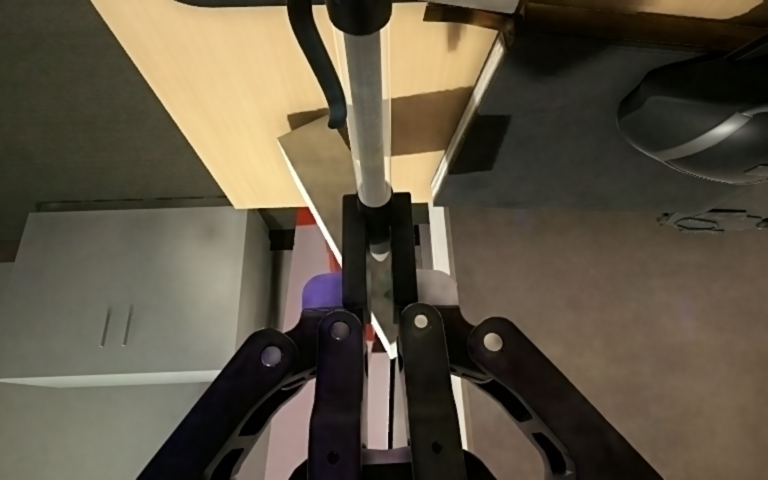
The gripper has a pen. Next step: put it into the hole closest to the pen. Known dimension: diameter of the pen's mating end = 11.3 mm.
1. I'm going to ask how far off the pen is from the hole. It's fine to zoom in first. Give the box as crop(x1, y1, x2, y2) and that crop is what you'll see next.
crop(330, 220, 440, 330)
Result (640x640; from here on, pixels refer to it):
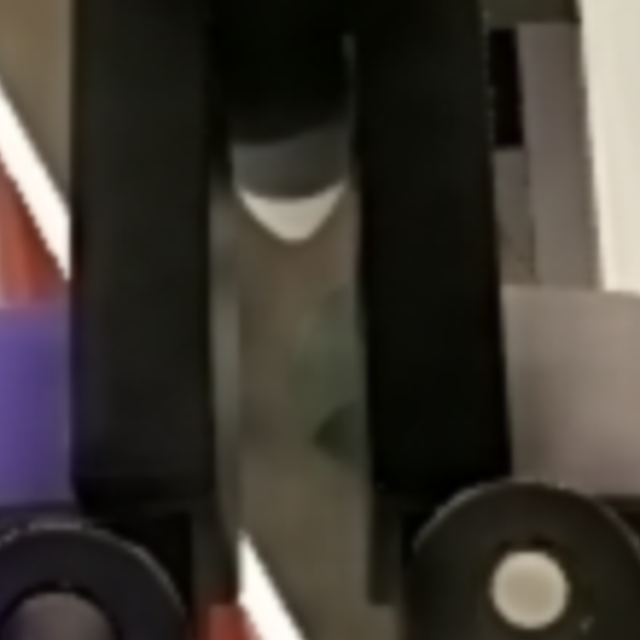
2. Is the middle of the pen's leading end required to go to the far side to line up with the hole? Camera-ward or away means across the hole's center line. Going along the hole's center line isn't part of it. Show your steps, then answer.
Leading end at (293, 216), hole at (387, 373)
Gap along the axis ≈ 25.0 mm
Pushed straight in, it lands at (305, 323)
Its miss has a component of 54.7 px to the far side
Scale that way ≈ 12.2 px/mm
Offset = 54.7 / 12.2 = 4.5 mm
Answer: No
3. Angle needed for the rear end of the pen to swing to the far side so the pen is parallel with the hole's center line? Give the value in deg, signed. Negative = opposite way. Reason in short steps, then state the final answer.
If it were straight, the pen would be seen about 20° from end-on
It's seen about 20° from end-on
Its rear end leans 20 - 20 = 0°
Answer: 0
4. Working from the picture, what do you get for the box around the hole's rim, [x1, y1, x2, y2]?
[284, 276, 490, 474]
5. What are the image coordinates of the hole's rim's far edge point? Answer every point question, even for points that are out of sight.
(381, 275)
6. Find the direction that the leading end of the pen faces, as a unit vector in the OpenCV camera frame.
[0.02, 0.38, 0.93]
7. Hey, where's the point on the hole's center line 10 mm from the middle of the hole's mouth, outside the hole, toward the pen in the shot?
(387, 335)
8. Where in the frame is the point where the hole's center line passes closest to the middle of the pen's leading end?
(387, 271)
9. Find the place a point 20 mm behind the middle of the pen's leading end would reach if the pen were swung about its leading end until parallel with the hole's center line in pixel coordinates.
(282, 107)
